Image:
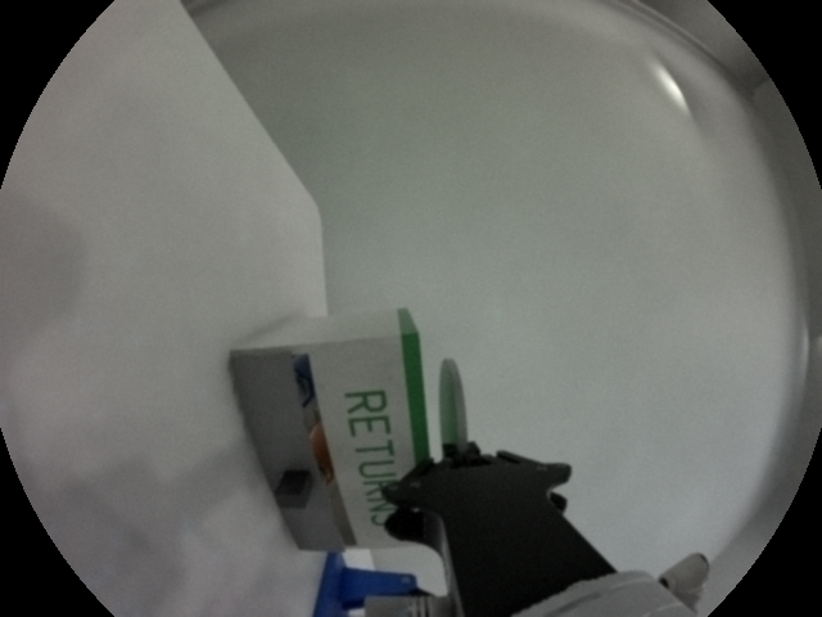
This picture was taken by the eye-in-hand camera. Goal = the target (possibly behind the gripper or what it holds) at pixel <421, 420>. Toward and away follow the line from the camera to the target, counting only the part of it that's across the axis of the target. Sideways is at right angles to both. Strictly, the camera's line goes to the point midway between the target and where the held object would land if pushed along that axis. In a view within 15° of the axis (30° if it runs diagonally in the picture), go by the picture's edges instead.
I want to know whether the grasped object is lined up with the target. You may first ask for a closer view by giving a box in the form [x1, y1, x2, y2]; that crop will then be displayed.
[220, 117, 720, 617]
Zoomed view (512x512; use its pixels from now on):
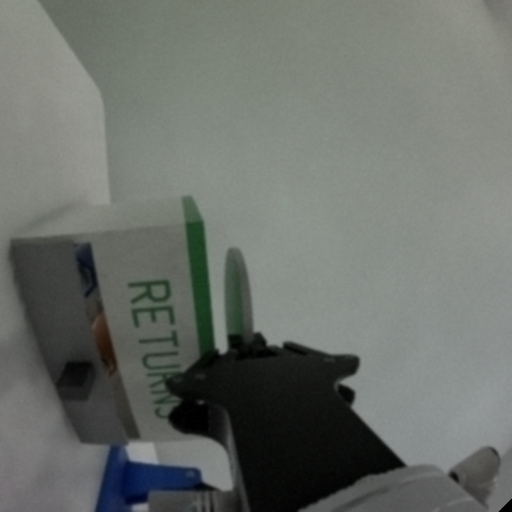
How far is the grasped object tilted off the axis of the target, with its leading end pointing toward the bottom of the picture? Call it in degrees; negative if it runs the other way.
-4
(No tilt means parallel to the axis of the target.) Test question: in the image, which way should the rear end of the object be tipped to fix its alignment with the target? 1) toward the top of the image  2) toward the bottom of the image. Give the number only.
1
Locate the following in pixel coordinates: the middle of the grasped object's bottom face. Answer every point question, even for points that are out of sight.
(232, 315)
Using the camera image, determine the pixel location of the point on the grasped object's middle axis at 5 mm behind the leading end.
(238, 315)
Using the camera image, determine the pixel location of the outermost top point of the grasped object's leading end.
(227, 249)
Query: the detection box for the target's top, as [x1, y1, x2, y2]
[191, 194, 223, 437]
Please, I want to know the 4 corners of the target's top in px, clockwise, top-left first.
(191, 194), (204, 220), (223, 437), (207, 351)
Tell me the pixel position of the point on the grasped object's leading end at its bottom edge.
(235, 382)
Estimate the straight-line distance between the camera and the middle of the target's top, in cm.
24.6 cm
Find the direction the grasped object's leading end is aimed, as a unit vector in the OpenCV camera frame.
[-1.00, 0.04, -0.02]
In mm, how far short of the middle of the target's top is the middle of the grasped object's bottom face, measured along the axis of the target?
18 mm
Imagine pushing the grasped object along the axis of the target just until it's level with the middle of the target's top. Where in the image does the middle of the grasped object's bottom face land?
(208, 318)
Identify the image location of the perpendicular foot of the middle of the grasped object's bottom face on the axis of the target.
(228, 307)
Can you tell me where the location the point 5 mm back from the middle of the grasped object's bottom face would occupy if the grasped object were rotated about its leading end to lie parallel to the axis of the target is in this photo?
(238, 314)
